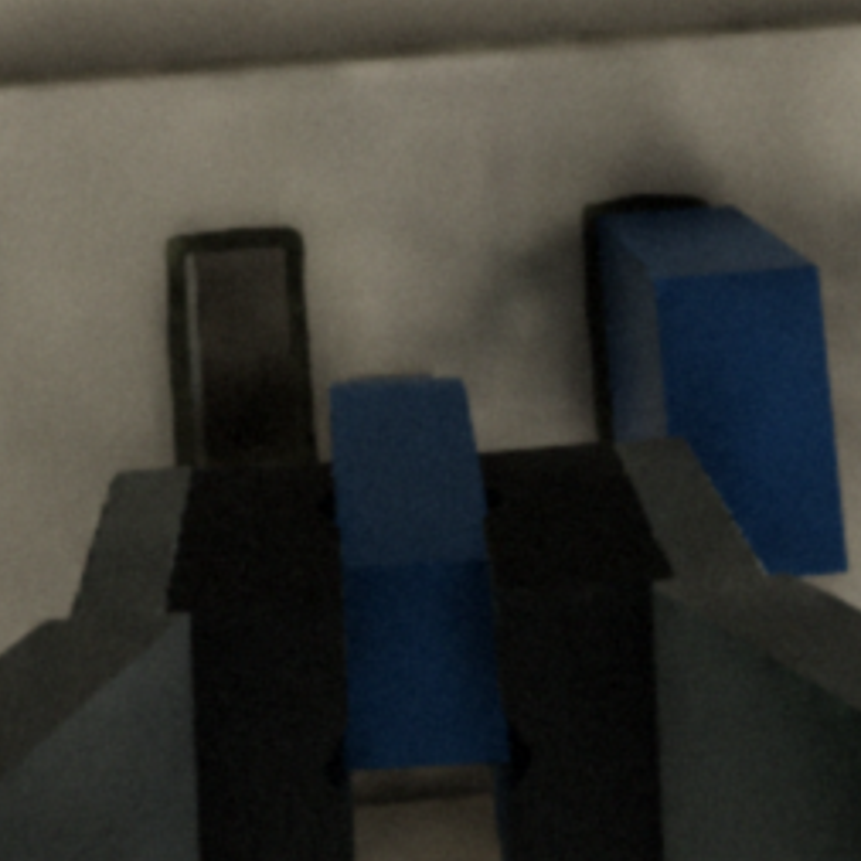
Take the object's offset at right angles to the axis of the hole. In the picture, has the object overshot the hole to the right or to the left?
It has overshot to the right.
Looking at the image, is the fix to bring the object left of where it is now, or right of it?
The fix is to bring it left.
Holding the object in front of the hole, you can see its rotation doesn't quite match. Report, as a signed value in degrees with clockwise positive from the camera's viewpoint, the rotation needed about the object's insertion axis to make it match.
-2 degrees
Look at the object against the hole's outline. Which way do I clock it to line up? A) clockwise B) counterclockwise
B
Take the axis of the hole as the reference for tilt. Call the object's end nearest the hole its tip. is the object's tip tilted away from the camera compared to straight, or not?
yes
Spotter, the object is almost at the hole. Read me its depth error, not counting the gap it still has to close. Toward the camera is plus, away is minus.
-6.3 mm
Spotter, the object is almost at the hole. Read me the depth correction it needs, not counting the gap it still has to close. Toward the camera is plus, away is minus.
+6.3 mm
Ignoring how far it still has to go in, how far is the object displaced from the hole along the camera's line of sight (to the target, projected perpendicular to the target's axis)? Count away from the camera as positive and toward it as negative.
+6.3 mm
